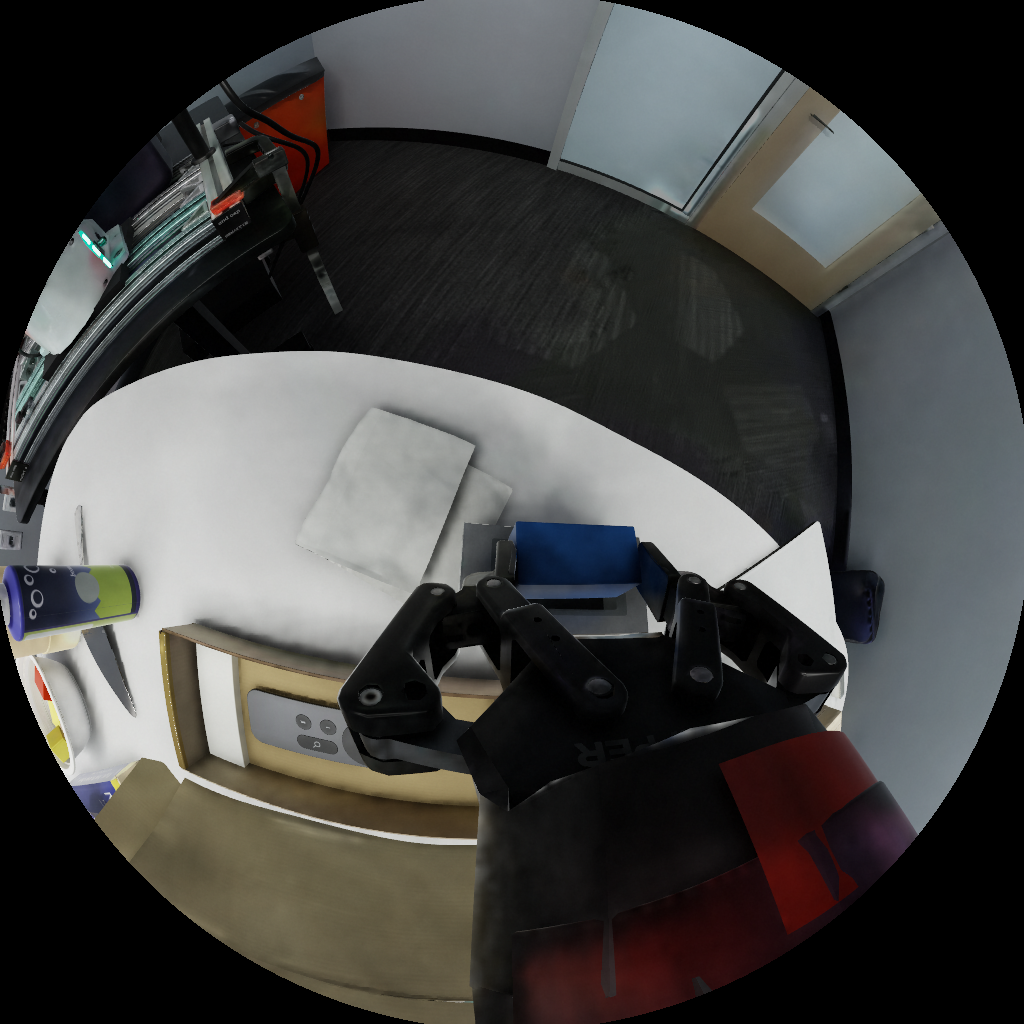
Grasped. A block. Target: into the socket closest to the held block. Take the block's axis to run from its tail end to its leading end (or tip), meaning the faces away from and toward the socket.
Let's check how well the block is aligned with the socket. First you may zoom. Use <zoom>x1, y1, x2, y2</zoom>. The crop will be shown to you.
<zoom>470, 430, 700, 660</zoom>
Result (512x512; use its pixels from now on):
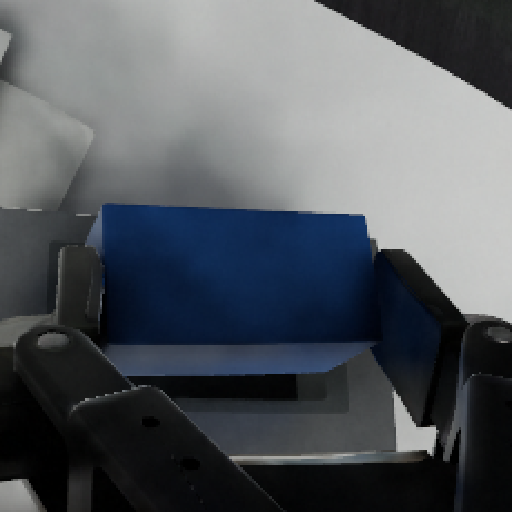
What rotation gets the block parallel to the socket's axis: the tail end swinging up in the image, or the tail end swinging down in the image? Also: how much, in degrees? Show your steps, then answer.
Leading end at (206, 315)
20 mm back along its center line: (235, 288)
If it were straight, that would be at (235, 288)
The difference has a component of 0.6 px up in the image
At about 4.55 px/mm, that's 0.6 / 4.55 = 0.1 mm
Its tail end leans asin(0.1 / 20) = 0° that way
=> 0°
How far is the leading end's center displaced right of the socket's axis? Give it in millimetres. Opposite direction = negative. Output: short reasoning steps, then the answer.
Leading end at (206, 315), socket at (203, 330)
Gap along the axis ≈ 7.1 mm
Pushed straight in, it lands at (196, 323)
Its miss has a component of 6.6 px left
Scale that way ≈ 3.97 px/mm
Offset = 6.6 / 3.97 = 1.7 mm
=> -1.7
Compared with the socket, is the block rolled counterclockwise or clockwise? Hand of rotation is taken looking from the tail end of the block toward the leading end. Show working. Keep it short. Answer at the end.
Across its leading end, its midline runs from (201, 257) to (210, 376)
Matched to the socket, that would run from (203, 257) to (207, 376)
So it's rolled about 3° counterclockwise
=> Counterclockwise
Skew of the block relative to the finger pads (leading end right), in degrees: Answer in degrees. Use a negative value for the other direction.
-9
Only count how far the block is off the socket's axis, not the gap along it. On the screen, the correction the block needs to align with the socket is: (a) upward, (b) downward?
(b) downward
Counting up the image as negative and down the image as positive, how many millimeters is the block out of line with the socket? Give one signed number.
-1.6 mm
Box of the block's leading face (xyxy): [78, 253, 327, 376]
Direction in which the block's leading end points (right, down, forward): [-0.18, 0.43, 0.88]
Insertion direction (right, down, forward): [-0.18, 0.43, 0.89]
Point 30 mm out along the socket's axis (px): (248, 292)
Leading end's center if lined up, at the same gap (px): (213, 322)
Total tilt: 0°
